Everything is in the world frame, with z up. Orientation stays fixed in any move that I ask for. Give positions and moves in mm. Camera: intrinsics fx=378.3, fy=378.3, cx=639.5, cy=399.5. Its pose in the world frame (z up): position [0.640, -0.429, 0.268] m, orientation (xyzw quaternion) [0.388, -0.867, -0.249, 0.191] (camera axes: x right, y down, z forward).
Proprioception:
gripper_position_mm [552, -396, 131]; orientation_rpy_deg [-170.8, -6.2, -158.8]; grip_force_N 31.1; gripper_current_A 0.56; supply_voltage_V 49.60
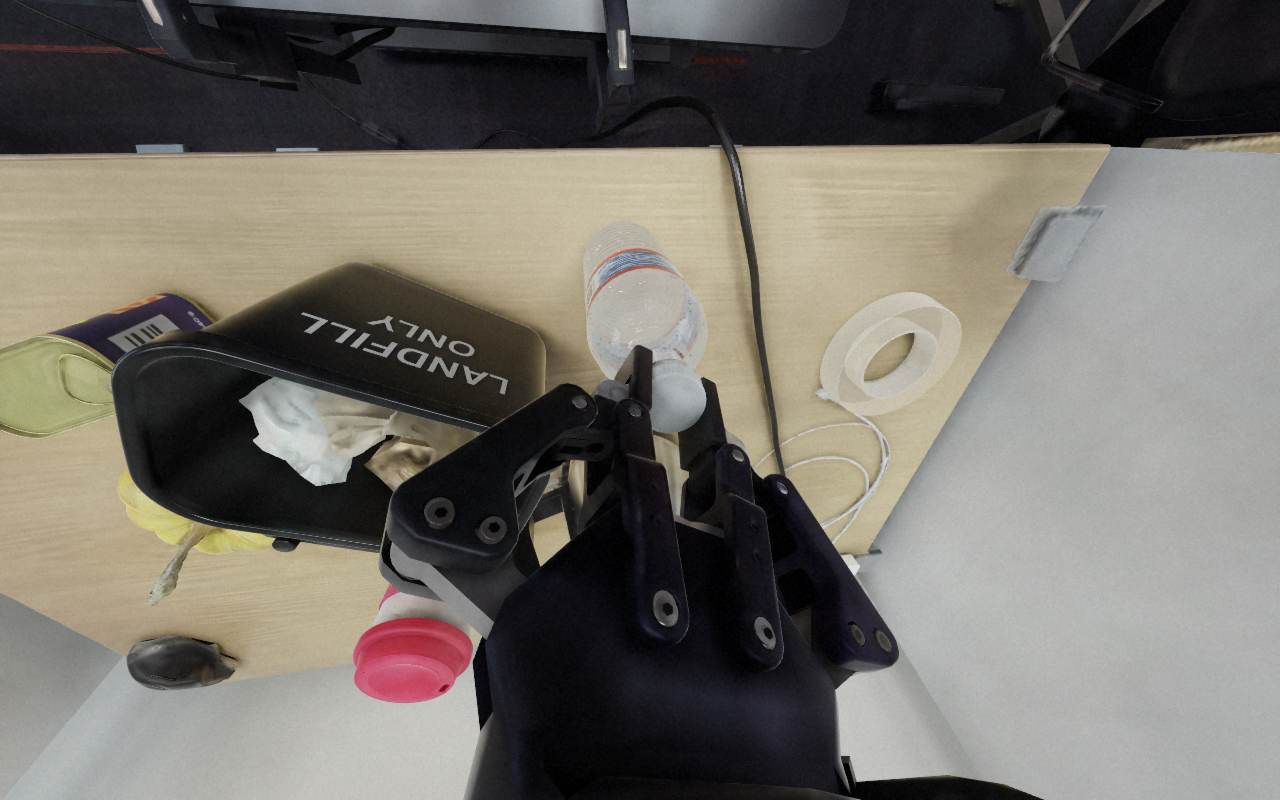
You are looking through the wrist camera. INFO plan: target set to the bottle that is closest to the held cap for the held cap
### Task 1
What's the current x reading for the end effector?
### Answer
552 mm

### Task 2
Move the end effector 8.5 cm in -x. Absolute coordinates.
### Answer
[467, -396, 131]
